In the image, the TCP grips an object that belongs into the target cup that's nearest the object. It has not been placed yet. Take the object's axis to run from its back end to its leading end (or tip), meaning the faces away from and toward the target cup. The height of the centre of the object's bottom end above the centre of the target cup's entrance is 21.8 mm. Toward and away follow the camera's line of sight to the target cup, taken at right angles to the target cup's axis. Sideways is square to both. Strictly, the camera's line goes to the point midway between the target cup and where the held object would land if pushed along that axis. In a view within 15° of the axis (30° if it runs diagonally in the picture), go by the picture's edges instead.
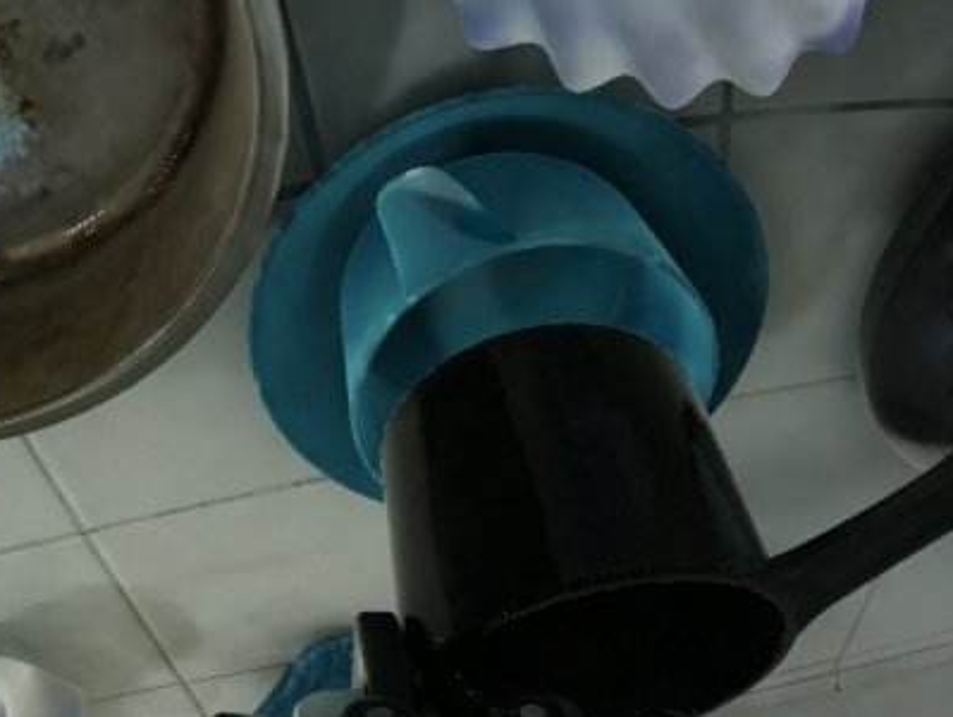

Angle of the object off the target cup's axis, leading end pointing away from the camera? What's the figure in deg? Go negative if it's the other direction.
-4.7
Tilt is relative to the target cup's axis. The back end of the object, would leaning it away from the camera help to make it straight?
No
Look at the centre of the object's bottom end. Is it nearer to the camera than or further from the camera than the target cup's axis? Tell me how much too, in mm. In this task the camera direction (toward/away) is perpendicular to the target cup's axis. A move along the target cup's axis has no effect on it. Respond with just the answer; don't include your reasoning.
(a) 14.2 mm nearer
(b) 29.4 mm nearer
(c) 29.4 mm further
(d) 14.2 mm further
a
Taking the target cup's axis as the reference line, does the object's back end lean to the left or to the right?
Left
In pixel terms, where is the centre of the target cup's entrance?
[541, 401]
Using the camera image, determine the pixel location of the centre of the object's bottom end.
[538, 430]
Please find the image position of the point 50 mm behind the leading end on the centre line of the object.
[591, 633]
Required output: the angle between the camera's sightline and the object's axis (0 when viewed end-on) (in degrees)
52.3°
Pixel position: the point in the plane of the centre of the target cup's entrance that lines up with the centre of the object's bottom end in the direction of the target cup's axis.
[514, 365]
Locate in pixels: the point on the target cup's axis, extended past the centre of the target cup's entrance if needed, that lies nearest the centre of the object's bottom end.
[565, 465]
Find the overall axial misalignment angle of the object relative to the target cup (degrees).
5.4°
